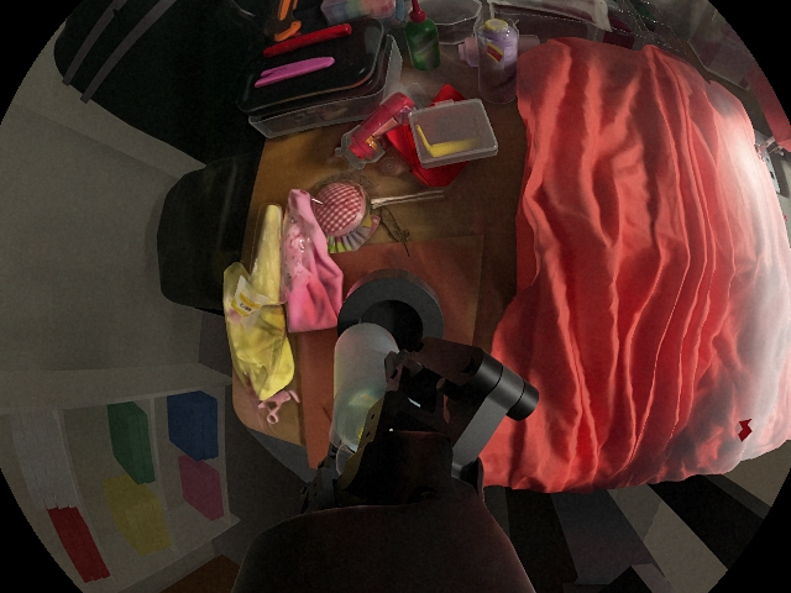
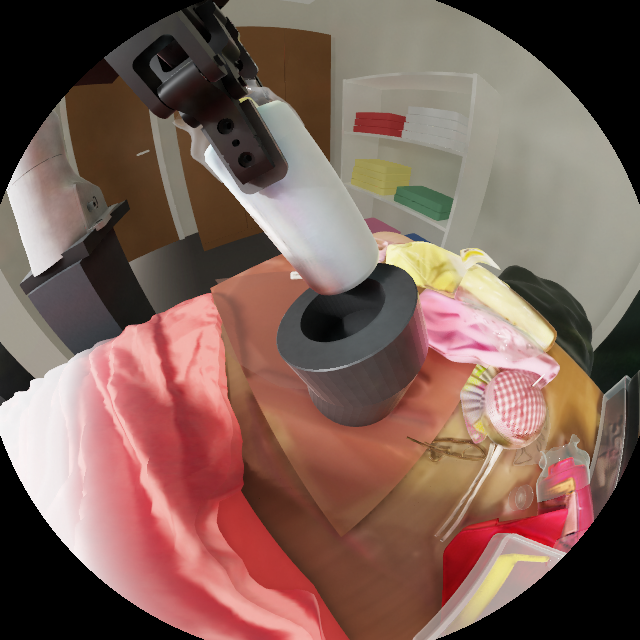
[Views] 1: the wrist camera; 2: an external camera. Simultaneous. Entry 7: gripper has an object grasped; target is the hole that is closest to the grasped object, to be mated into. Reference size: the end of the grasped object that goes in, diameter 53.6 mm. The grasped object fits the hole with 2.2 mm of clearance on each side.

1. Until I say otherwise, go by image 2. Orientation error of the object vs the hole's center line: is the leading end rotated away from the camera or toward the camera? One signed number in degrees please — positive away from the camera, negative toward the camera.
8

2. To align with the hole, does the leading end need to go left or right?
Left

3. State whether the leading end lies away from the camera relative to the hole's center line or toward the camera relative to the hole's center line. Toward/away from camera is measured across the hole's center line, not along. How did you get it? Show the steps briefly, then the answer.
Image 2: leading end at (344, 267), hole at (340, 306)
Image 1: leading end at (365, 350), hole at (390, 330)
Let g be the gap along the axis, d the offset away from image 2's camera, and s the offset to the right in image 2
s ≈ 13.7 mm
In image 2 it looks 21.9 mm out along the axis: 0.83 g + 0.56 d - 0.03 s = 21.9
In image 1 it looks 17.2 mm out along the axis: 0.39 g + 0.83 d - 0.4 s = 17.2
Solving: g = 12.4 mm, d = 21.5 mm
Final answer: Away

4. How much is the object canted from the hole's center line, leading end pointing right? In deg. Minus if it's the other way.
6

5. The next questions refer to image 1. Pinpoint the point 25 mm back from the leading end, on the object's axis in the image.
(368, 362)

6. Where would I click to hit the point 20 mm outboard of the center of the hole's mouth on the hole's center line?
(390, 340)

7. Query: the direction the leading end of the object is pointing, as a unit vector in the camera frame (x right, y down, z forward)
[-0.17, -0.21, 0.96]

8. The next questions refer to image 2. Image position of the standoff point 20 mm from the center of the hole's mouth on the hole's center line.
(327, 281)

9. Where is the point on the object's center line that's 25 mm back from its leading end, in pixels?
(325, 239)

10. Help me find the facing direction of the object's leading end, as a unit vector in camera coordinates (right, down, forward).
[0.52, 0.56, 0.64]

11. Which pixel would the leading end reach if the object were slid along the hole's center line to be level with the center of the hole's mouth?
(351, 281)

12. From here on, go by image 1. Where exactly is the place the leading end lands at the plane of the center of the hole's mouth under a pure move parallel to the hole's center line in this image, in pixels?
(366, 344)

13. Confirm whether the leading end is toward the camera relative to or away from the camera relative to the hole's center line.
Away
